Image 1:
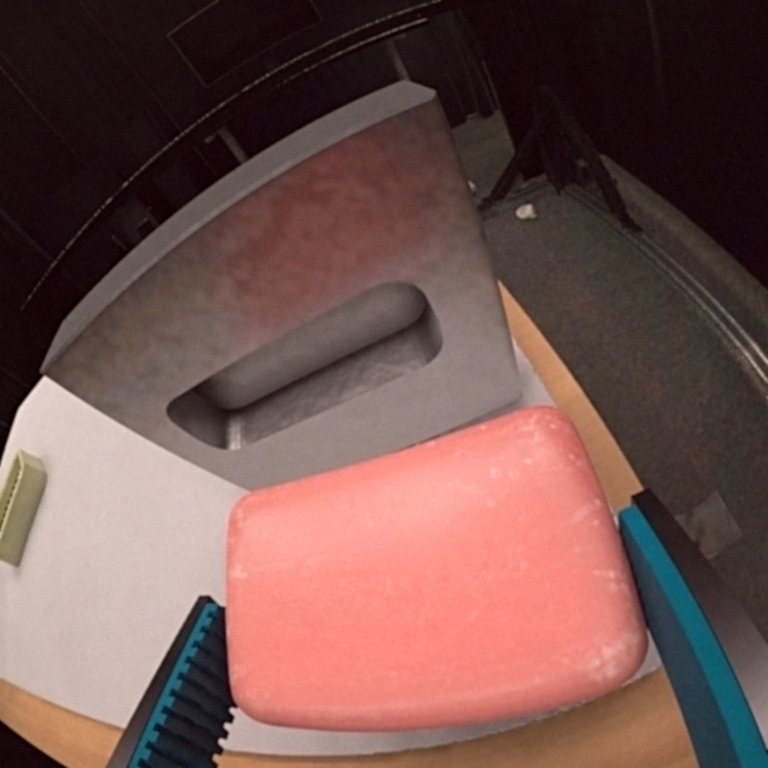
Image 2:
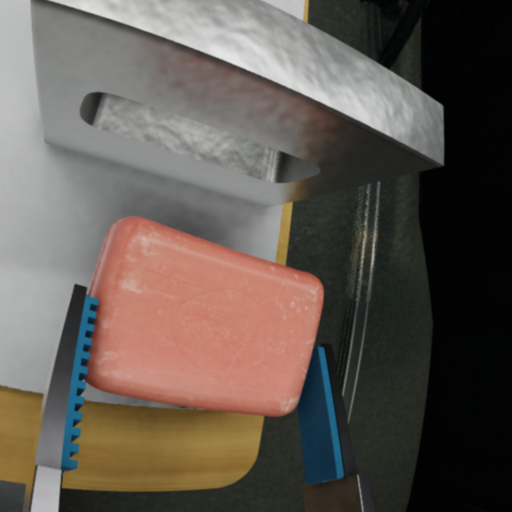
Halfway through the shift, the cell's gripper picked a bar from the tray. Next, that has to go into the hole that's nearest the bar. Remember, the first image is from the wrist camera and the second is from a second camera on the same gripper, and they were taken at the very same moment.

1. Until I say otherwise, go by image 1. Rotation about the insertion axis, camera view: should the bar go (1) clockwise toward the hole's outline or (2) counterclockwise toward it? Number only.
2
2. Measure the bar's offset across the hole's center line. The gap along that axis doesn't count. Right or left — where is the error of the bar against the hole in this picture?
Right
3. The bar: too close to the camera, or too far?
Too close
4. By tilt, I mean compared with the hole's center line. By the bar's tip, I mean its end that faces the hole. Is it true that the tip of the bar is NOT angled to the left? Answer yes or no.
yes
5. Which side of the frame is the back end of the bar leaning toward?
Left
